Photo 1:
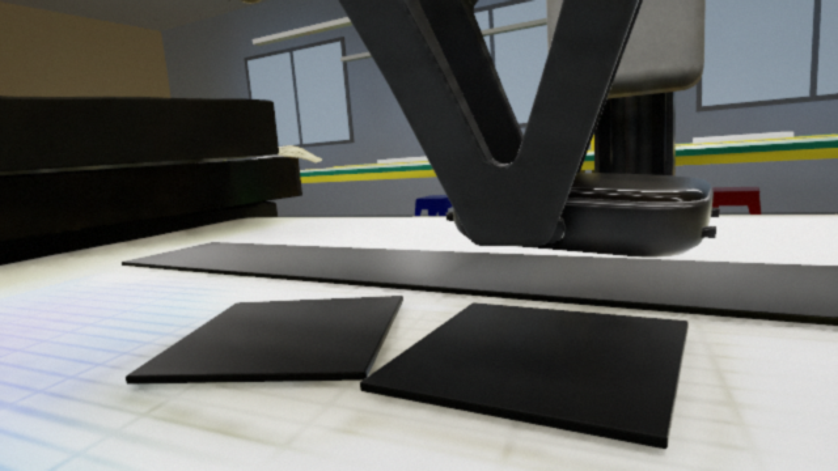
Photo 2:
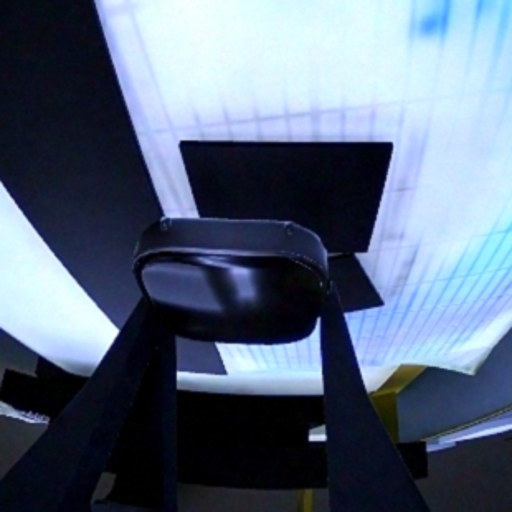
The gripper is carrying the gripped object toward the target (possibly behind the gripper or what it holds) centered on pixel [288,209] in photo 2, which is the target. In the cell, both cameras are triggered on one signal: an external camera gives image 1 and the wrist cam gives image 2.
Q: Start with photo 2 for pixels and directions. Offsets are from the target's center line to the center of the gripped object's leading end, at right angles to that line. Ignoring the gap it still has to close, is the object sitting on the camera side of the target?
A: Yes
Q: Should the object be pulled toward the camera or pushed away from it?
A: pushed
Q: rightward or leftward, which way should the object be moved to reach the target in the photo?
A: rightward
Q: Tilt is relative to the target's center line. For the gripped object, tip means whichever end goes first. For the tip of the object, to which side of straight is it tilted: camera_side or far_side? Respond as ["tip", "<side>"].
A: ["tip", "far_side"]
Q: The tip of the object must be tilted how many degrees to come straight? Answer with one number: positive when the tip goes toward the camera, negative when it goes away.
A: +3°
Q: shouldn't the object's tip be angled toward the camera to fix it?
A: yes
